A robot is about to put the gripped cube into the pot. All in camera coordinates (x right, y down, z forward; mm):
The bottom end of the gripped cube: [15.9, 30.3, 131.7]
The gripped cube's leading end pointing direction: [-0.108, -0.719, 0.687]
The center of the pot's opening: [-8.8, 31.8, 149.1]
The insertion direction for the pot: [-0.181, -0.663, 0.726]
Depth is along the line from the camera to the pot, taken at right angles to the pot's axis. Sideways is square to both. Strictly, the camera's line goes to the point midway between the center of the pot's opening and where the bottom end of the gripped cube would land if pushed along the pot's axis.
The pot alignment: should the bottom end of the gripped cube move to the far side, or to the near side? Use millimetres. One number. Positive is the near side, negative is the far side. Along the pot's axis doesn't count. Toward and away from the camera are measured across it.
-9

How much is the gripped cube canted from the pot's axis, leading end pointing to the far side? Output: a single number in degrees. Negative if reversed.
-3.2

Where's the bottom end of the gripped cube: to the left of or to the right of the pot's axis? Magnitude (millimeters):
right, 24 mm

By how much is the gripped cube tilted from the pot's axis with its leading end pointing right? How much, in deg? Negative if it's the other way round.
4.7
